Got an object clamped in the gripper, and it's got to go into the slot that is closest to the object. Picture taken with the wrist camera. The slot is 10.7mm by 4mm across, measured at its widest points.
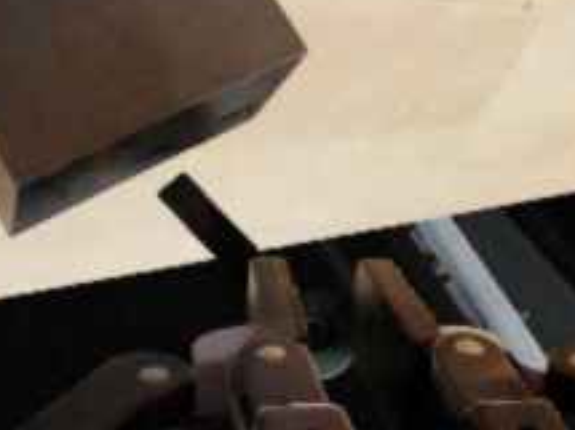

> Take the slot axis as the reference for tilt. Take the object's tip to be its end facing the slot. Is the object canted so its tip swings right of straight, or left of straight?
Left
